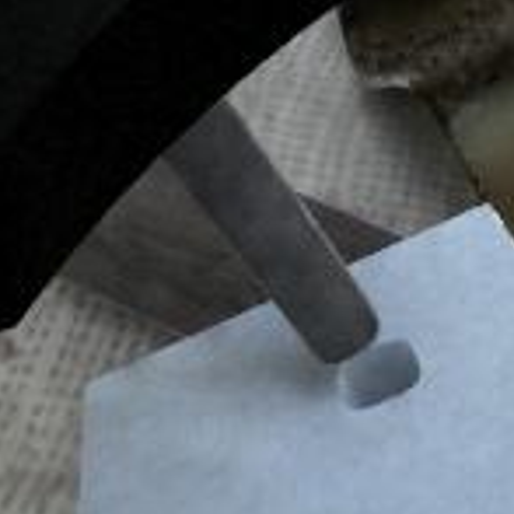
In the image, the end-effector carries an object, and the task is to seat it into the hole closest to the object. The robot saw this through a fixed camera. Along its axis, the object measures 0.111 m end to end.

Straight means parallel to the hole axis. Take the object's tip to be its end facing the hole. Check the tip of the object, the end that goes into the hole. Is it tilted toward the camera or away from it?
Toward the camera

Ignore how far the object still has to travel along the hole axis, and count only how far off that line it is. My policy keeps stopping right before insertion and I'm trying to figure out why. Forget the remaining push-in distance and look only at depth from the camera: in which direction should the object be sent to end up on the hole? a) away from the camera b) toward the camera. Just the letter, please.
b

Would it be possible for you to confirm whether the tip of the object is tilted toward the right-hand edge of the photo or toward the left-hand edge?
It is tilted toward the right-hand edge.

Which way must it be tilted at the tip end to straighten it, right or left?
left

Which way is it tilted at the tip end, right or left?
right

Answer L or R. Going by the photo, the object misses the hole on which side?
L

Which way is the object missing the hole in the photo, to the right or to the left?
It's missing it to the left.
